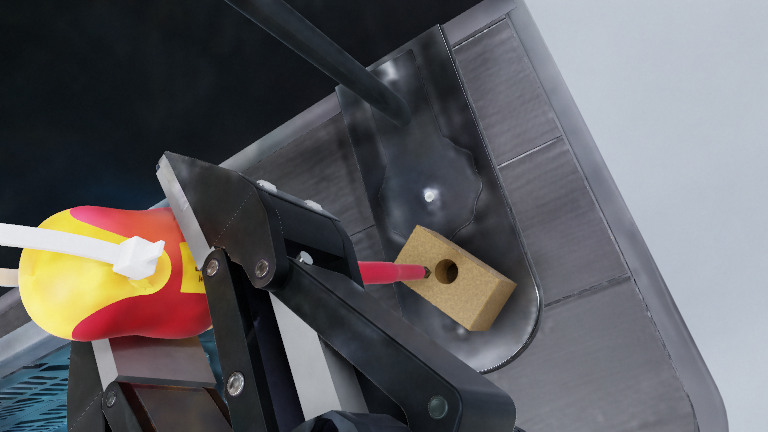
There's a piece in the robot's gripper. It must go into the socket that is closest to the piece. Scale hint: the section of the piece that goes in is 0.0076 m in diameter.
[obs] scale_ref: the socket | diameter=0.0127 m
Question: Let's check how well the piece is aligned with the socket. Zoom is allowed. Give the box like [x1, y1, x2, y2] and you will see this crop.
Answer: [380, 200, 490, 310]
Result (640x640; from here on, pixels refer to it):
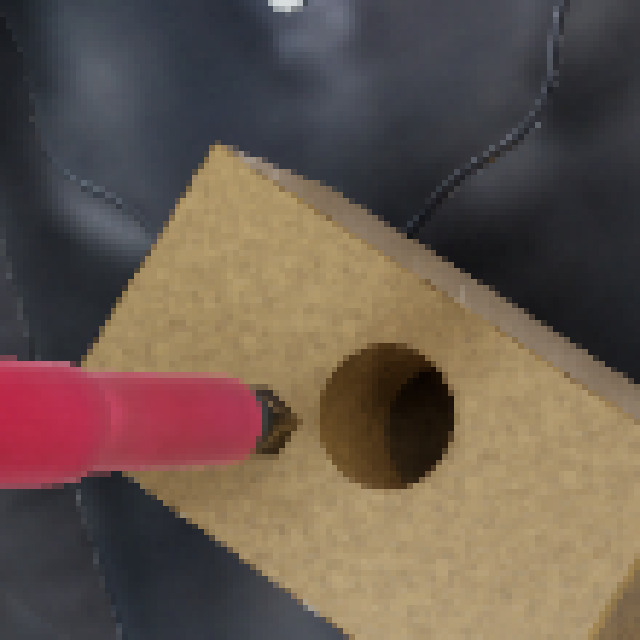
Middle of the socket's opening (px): (385, 416)
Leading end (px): (294, 421)
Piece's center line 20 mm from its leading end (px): (202, 422)
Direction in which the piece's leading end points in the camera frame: [0.44, 0.08, 0.89]
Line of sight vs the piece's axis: 22°
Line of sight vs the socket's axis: 21°
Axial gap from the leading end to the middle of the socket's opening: 0.5 mm
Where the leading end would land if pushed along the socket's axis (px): (296, 422)

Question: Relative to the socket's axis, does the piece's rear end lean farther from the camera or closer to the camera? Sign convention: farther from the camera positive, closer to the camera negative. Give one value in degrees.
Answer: -1

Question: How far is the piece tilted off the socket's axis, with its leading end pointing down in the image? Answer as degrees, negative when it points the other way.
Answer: -5

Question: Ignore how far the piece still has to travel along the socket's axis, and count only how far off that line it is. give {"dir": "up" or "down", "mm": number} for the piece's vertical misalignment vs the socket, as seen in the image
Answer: {"dir": "down", "mm": 2.2}

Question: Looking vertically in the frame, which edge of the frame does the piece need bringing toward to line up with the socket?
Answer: The top edge

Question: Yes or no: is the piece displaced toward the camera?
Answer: No

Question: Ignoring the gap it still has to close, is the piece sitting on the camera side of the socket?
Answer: No
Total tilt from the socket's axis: 5°
